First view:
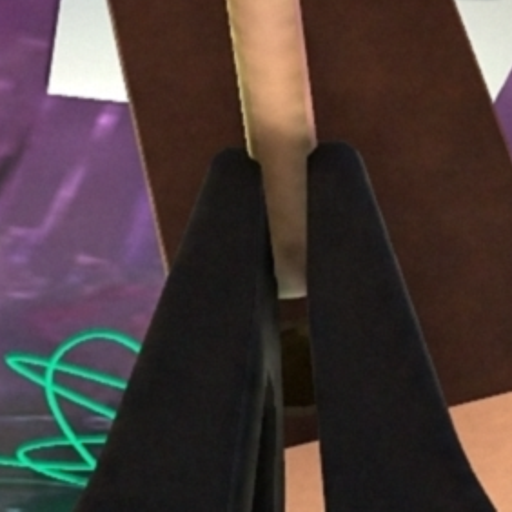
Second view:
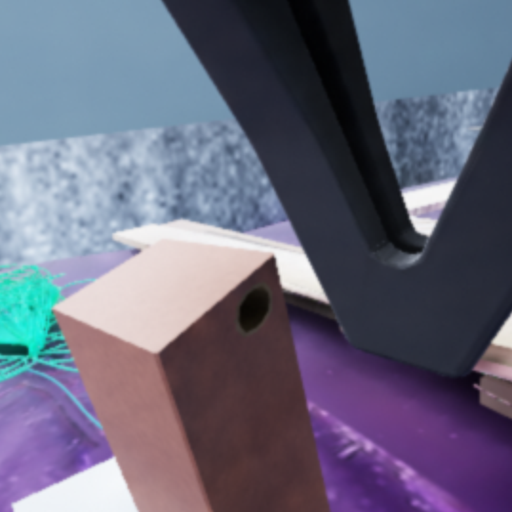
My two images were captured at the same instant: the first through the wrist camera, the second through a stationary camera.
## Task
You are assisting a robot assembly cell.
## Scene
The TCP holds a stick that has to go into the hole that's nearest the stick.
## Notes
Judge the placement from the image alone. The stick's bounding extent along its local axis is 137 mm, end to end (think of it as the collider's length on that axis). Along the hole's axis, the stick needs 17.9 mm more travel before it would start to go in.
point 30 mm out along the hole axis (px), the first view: [287, 171]
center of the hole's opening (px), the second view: [254, 308]
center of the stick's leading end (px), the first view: [300, 281]
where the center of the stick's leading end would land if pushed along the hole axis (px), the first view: [310, 388]
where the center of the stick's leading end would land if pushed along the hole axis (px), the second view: [252, 298]
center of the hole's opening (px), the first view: [304, 365]
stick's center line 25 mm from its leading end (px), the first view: [273, 76]
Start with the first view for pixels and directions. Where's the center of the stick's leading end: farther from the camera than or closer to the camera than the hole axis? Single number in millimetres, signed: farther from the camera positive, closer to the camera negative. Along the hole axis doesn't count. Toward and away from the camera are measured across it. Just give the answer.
-2.2
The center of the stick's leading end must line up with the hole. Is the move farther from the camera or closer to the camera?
farther
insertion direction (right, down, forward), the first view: [0.03, 0.65, 0.76]
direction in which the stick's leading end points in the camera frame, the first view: [0.06, 0.68, 0.73]
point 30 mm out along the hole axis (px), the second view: [436, 354]
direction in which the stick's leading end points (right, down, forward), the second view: [-0.70, -0.10, 0.71]
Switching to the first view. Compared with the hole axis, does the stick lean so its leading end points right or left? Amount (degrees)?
right, 1 deg
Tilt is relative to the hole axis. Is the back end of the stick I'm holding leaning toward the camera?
No.
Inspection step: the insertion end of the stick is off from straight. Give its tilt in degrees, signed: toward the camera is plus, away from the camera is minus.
3°
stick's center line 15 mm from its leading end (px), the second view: [462, 351]
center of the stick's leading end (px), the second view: [347, 320]
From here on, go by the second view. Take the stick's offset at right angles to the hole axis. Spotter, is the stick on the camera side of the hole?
Yes
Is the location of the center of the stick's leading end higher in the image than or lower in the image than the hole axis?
higher
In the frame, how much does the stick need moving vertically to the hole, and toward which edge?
1.7 mm, toward the bottom edge
